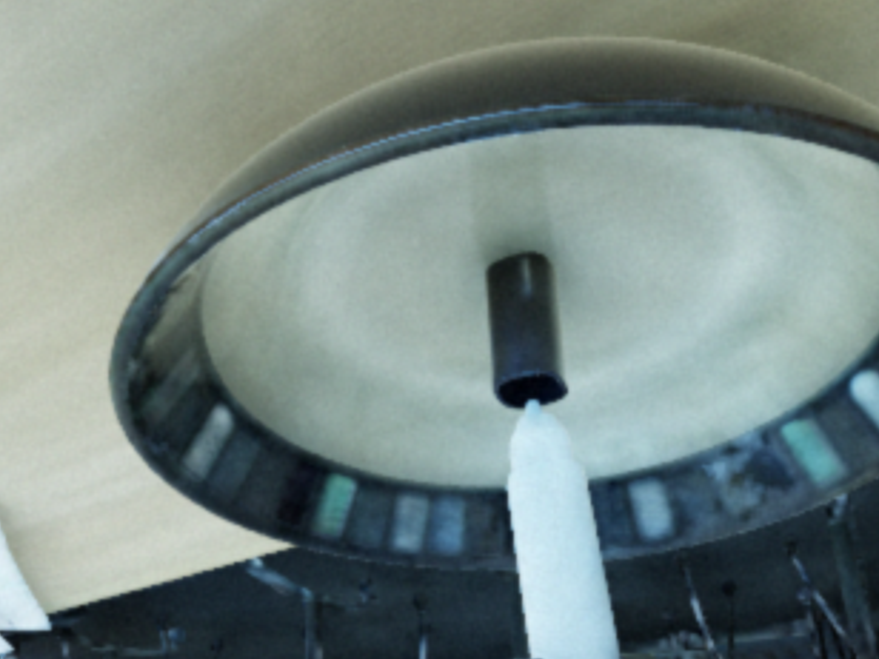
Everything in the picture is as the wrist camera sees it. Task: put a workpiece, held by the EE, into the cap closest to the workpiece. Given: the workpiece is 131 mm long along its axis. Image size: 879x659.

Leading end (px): (532, 402)
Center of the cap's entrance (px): (530, 390)
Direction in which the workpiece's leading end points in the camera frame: [-0.07, -0.84, 0.54]
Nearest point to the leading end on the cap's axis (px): (531, 399)
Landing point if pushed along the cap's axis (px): (531, 393)
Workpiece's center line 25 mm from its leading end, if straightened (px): (540, 494)
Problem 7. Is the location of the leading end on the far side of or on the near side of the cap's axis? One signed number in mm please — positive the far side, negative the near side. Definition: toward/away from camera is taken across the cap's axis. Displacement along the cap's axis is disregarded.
1.6
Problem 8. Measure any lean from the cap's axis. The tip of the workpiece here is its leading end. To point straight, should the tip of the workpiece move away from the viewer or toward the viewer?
toward
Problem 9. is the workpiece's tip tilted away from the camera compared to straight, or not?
yes
